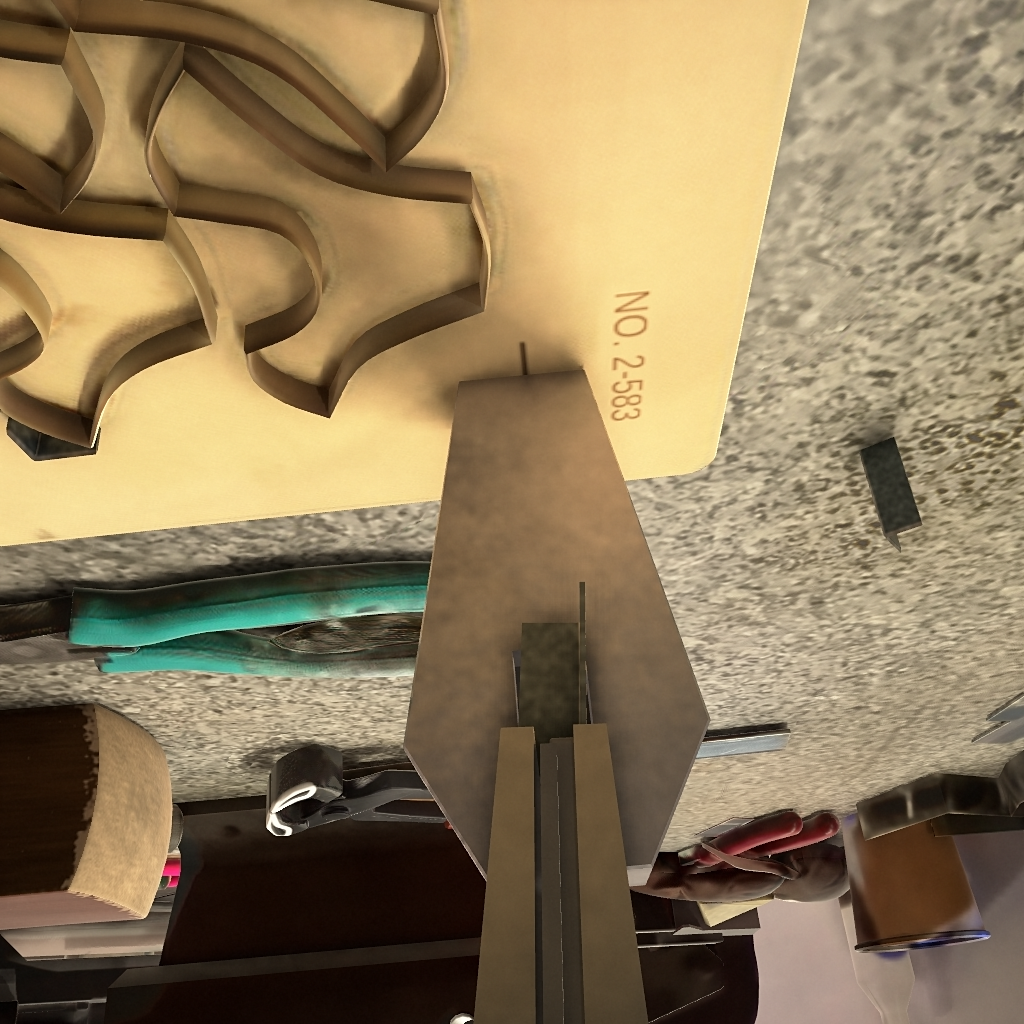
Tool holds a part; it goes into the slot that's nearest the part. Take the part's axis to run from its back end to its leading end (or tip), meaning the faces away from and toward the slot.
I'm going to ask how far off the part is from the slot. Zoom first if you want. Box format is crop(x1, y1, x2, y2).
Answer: crop(330, 460, 720, 850)
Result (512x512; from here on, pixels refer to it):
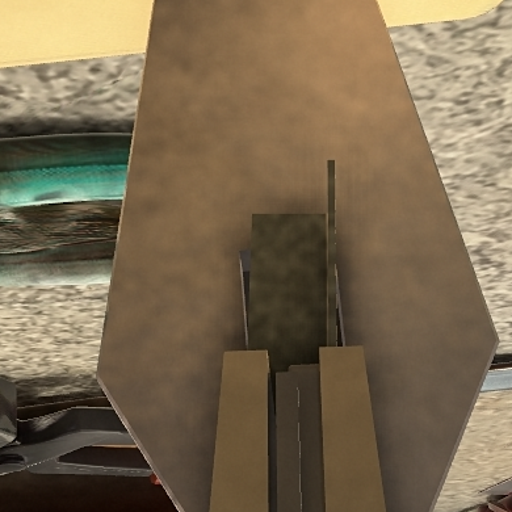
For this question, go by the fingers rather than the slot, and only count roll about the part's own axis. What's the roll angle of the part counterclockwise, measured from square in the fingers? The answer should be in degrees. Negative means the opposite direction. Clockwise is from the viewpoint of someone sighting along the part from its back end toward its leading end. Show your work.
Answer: Across its leading end, its midline runs from (248, 317) to (336, 317)
Square in the fingers, that would run from (248, 319) to (336, 316)
So it's rolled about 2° clockwise
So: -2
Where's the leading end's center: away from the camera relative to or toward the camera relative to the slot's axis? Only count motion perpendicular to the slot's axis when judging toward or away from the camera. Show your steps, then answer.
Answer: Leading end at (292, 317), slot at (297, 358)
Gap along the axis ≈ 7.5 mm
Pushed straight in, it lands at (294, 338)
Its miss has a component of 19.7 px away from the camera
Scale that way ≈ 8.79 px/mm
Offset = 19.7 / 8.79 = 2.2 mm
So: away
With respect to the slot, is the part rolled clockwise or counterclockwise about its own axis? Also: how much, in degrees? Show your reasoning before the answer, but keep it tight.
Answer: Across its leading end, its midline runs from (248, 317) to (336, 317)
Matched to the slot, that would run from (249, 321) to (336, 313)
So it's rolled about 6° clockwise
So: clockwise, 6°
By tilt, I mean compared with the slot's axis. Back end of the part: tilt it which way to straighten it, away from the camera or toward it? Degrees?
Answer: Toward the camera, 8°
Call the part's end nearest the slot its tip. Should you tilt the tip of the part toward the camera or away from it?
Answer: away
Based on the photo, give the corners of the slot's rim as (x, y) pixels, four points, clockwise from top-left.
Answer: (239, 250), (333, 242), (360, 475), (257, 484)
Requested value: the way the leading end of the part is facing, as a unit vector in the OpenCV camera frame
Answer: [0.07, 0.60, 0.80]
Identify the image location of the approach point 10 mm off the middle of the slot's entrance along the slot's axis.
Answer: (295, 331)
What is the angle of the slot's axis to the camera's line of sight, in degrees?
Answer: 16°
